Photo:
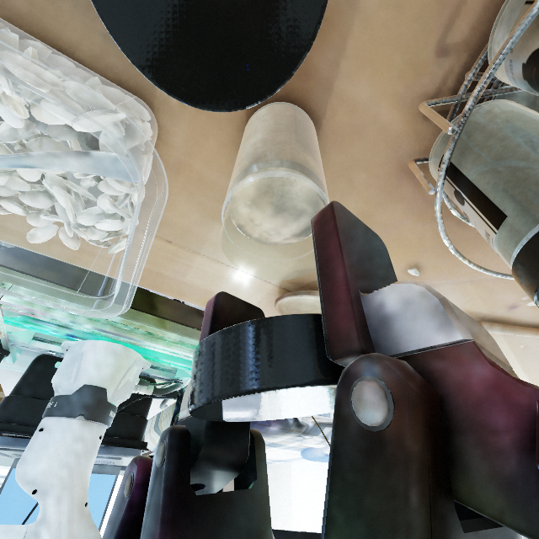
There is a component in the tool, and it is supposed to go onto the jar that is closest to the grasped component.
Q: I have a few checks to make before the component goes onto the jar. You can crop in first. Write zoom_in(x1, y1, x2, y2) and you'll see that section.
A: zoom_in(50, 180, 380, 510)
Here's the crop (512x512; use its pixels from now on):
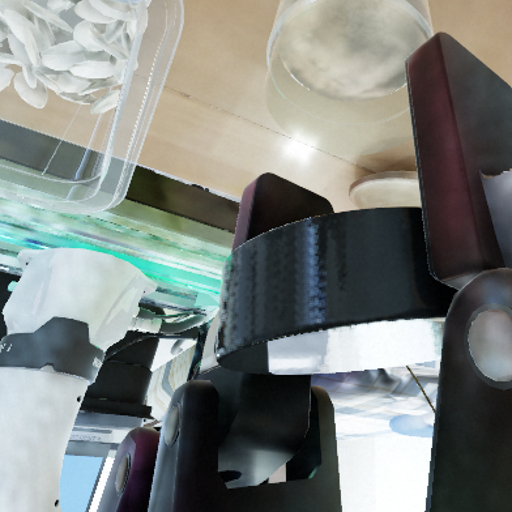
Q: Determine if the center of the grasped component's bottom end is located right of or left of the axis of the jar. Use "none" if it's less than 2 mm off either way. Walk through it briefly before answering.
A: Leading end at (363, 267), jar at (349, 101)
Gap along the axis ≈ 39.4 mm
Pushed straight on, it lands at (364, 103)
Its miss has a component of 14.2 px right
Scale that way ≈ 4.36 px/mm
Offset = 14.2 / 4.36 = 3.3 mm
=> right
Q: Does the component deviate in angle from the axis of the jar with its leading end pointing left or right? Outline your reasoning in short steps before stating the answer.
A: Leading end at (363, 267)
10 mm back along its center line: (371, 334)
If it were straight, that would be at (363, 332)
The difference has a component of 8.7 px right
At about 6.79 px/mm, that's 8.7 / 6.79 = 1.3 mm
Its back end leans asin(1.3 / 10) = 7° that way, so its leading end points left
=> left
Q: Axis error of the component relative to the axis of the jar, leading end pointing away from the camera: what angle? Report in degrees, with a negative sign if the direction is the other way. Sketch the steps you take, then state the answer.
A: If it were straight, the component would be seen about 66° from end-on
It's seen about 73° from end-on
Its back end leans 73 - 66 = 7° away from the camera, so its leading end points towards the camera
=> -7
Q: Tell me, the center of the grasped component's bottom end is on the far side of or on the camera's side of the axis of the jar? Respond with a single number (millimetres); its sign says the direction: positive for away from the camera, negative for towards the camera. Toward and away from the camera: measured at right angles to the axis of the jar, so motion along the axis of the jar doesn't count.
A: +0.3
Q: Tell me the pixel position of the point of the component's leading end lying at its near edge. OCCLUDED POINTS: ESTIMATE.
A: (371, 206)
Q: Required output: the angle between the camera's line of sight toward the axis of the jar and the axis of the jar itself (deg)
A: 43
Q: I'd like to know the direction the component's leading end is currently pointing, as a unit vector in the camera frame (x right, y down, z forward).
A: [-0.09, -0.81, 0.58]
